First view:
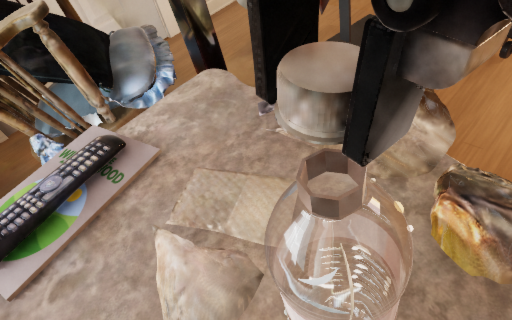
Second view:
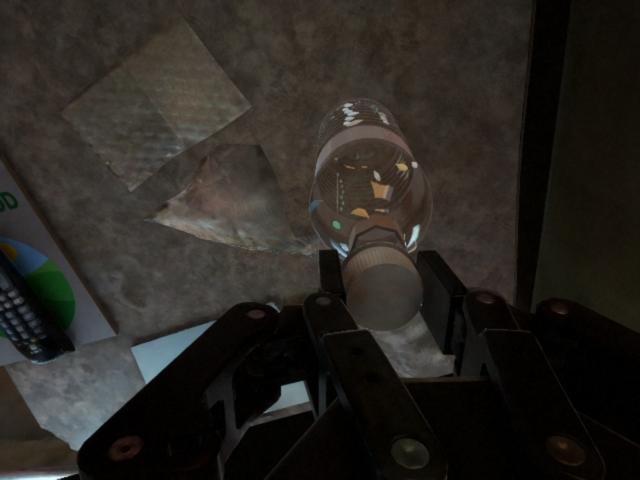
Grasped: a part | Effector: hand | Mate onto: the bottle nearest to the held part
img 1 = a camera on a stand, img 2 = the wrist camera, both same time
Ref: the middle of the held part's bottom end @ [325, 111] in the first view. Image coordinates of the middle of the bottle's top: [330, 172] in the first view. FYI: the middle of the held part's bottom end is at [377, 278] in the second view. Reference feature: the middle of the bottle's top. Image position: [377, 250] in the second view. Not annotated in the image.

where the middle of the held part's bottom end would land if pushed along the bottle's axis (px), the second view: [372, 247]
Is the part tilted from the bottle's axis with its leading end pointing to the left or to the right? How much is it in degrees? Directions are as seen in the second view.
6° left
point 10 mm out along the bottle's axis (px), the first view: [329, 152]
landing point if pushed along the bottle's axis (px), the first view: [328, 166]
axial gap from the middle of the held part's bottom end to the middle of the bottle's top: 25.1 mm
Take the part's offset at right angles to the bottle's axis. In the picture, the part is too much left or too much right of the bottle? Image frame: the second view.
Too much left
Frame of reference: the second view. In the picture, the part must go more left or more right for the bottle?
More right
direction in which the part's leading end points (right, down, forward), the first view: [0.06, 0.70, 0.71]
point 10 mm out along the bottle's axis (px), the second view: [379, 262]
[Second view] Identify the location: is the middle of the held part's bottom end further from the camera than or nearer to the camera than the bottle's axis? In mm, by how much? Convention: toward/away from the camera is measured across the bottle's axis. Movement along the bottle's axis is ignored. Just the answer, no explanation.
2.0 mm nearer
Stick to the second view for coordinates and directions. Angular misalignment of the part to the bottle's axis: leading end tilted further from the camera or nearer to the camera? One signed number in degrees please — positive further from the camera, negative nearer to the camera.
6
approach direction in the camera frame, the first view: [0.20, 0.68, 0.71]
